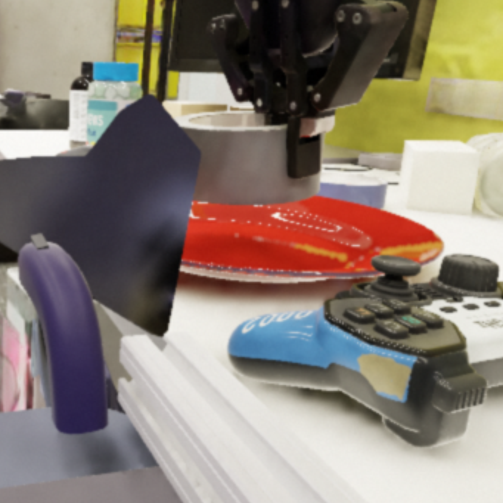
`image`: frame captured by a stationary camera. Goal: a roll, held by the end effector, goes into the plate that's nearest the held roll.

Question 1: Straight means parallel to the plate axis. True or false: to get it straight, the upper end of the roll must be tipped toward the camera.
False

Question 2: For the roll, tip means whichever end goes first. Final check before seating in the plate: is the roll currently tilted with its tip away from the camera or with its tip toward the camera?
It is tilted with its tip 4° away from the camera.

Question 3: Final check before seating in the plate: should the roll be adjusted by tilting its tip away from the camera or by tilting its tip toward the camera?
It should be adjusted by tilting its tip 4° toward the camera.

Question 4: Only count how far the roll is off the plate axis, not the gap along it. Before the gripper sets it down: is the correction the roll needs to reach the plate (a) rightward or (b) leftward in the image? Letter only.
a

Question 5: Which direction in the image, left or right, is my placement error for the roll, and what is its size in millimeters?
Left, 2.5 mm

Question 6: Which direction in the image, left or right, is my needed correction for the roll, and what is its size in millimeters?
Right, 2.5 mm

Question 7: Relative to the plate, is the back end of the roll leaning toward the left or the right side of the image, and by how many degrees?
Toward the left side, 4 degrees
